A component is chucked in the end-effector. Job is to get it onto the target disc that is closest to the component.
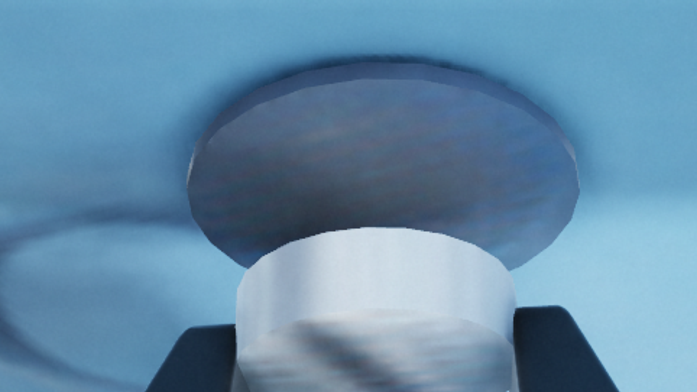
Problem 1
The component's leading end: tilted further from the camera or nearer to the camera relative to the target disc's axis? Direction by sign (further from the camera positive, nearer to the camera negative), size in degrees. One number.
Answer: -0.9
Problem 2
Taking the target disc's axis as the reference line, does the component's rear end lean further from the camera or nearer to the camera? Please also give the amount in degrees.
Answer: further, 0.9°
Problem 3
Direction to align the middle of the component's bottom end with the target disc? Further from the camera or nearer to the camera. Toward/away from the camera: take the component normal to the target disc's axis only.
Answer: further
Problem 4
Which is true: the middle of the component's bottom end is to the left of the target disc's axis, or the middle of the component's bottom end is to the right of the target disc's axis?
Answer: left
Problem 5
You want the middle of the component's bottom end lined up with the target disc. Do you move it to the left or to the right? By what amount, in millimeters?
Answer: right, 0.7 mm
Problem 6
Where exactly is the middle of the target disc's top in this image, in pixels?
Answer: (385, 205)
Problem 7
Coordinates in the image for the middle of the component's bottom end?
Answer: (377, 300)
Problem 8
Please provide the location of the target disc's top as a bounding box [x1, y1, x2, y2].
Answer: [187, 79, 579, 299]
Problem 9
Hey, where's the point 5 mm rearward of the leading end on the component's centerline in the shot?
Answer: (378, 363)
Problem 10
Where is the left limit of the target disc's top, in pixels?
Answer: (188, 208)
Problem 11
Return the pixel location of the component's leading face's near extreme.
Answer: (375, 227)
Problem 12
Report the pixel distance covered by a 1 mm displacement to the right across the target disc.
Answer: 13.0
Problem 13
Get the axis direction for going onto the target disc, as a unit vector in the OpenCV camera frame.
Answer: [-0.05, -0.88, 0.47]
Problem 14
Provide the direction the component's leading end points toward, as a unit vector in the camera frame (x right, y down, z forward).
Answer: [-0.05, -0.89, 0.46]
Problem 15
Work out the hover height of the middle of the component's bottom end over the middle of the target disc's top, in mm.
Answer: 9.3 mm
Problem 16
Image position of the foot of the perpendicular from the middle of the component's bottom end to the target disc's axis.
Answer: (387, 311)
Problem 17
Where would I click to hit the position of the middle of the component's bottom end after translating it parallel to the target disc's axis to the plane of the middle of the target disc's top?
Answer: (375, 192)
